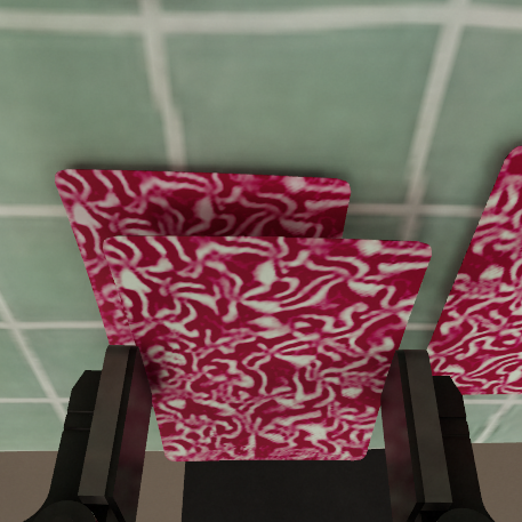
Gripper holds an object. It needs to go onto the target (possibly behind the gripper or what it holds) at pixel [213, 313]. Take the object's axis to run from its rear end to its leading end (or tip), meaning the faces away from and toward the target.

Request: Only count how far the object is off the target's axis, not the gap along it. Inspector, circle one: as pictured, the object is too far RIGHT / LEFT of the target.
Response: Right
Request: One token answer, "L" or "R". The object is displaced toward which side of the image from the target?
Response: R
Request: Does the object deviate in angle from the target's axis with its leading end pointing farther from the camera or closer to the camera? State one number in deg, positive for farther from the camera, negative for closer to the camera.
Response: 0
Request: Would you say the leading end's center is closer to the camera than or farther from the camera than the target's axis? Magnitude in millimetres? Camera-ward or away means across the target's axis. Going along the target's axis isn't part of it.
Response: Closer, 3.3 mm
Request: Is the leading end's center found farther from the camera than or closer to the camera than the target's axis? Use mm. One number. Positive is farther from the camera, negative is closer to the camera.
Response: -3.3
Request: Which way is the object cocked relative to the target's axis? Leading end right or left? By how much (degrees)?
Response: Right, 1 degree
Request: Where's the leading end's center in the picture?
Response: (266, 368)
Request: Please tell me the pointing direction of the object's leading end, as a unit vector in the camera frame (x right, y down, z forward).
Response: [0.02, -0.87, 0.50]
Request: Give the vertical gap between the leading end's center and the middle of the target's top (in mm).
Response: 18.0 mm
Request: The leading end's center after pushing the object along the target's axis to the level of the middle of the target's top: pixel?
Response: (266, 306)
